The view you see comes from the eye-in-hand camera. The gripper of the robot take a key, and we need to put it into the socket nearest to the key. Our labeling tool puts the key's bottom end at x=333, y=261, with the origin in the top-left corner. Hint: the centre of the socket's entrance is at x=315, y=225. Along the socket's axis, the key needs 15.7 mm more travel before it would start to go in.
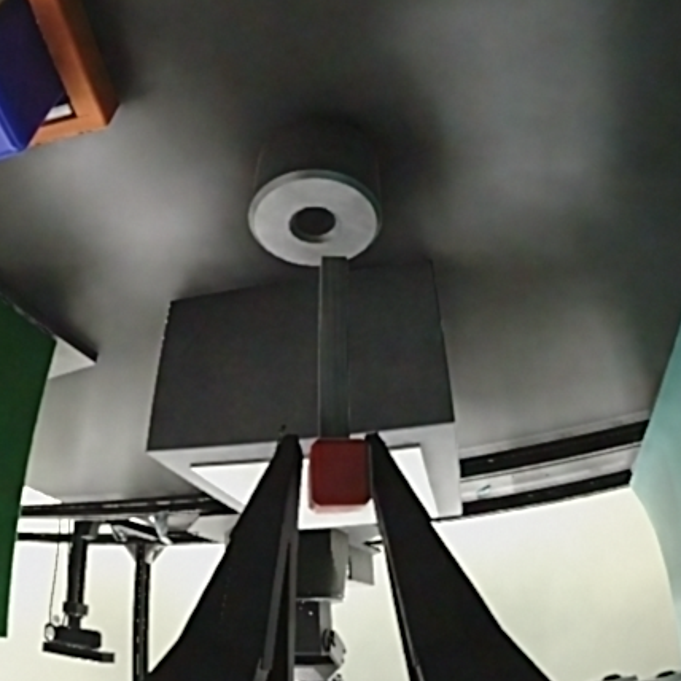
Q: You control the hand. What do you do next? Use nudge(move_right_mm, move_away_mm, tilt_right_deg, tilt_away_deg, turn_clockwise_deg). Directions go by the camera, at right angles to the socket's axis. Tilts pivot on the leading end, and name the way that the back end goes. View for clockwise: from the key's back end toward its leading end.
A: nudge(-6.0, 0.2, 0, -11, 0)
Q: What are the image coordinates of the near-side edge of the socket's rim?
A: x=315, y=207
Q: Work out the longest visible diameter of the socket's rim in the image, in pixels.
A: 50 px
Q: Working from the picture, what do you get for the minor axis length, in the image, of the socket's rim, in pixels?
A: 35 px
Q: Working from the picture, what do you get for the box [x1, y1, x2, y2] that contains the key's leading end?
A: [319, 254, 347, 268]
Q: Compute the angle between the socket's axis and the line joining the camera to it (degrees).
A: 45°
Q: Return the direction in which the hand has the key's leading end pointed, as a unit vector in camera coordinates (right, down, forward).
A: [-0.04, -0.93, 0.36]
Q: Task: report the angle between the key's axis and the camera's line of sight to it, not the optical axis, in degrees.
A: 60°
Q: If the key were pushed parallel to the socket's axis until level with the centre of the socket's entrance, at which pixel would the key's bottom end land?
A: x=333, y=225
